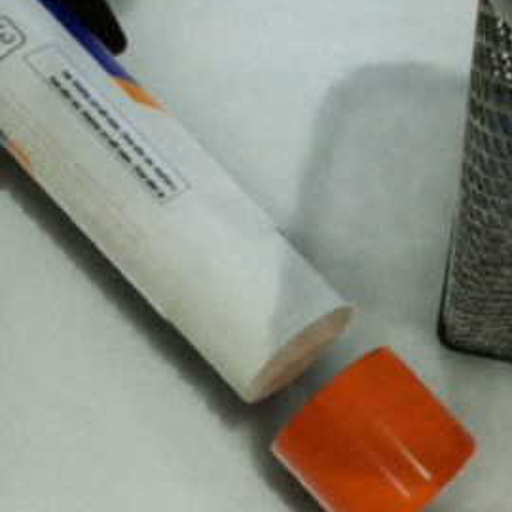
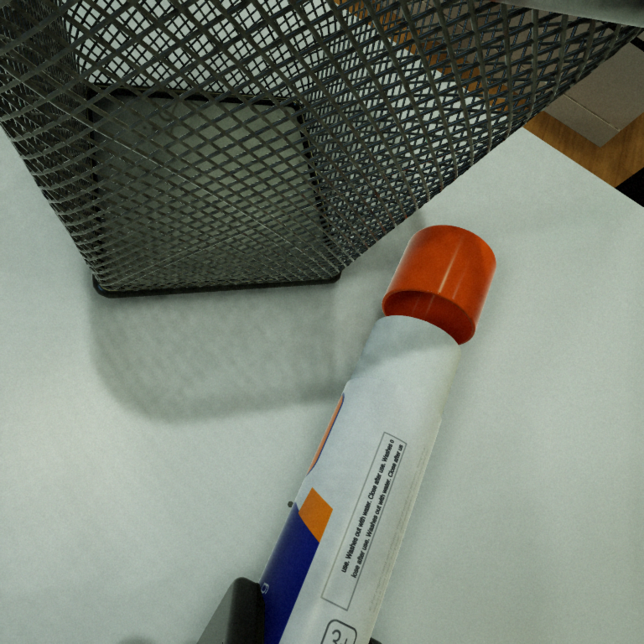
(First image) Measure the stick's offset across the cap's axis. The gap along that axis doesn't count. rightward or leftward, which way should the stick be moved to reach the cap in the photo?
leftward
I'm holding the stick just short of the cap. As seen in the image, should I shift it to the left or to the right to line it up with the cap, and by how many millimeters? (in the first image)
To the left, 1.1 mm
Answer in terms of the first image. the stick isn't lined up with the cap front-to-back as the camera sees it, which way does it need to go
back, away from the camera
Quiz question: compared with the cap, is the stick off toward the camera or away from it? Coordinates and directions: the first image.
Toward it
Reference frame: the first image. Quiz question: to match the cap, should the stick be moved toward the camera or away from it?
Away from it
